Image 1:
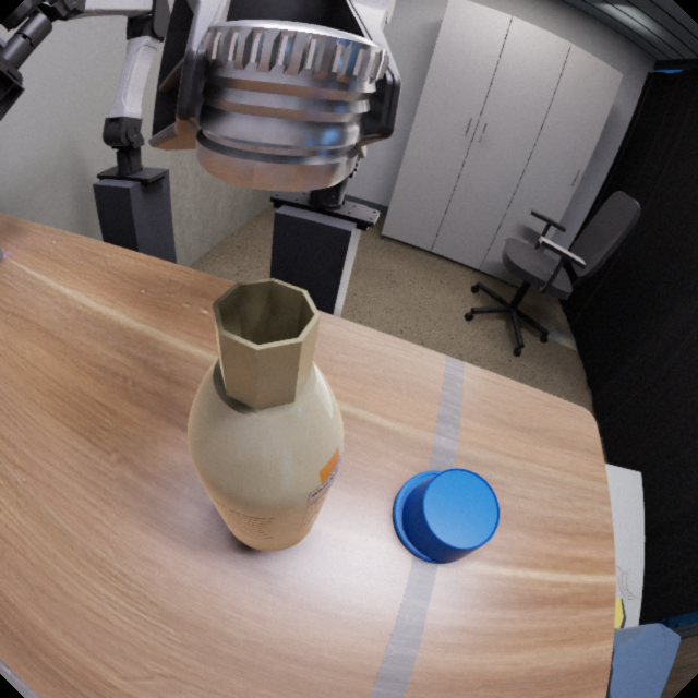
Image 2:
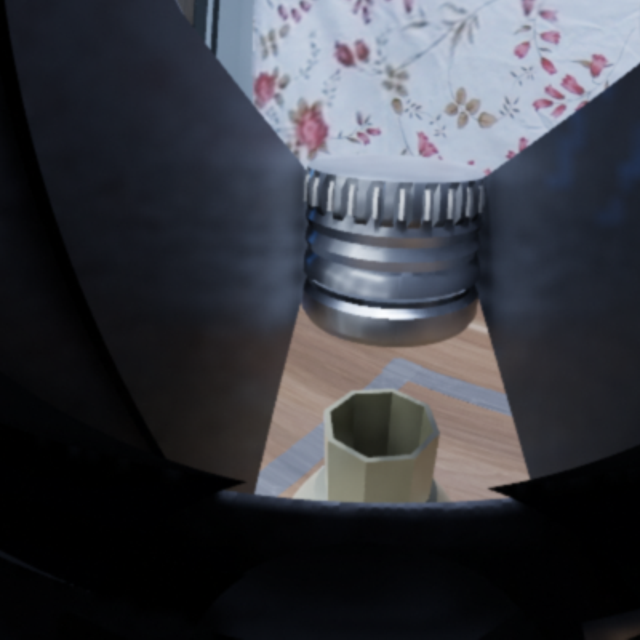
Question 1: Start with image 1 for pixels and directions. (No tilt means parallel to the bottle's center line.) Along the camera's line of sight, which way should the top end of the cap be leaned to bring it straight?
Away from the camera
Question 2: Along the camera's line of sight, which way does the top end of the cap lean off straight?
Toward the camera
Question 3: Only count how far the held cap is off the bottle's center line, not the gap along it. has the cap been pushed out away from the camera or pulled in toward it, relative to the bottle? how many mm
pushed out away from the camera, 7.2 mm
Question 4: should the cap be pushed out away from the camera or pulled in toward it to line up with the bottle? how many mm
pulled in toward the camera, 7.2 mm
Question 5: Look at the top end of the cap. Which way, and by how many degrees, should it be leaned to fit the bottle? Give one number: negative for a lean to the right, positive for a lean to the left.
+2°
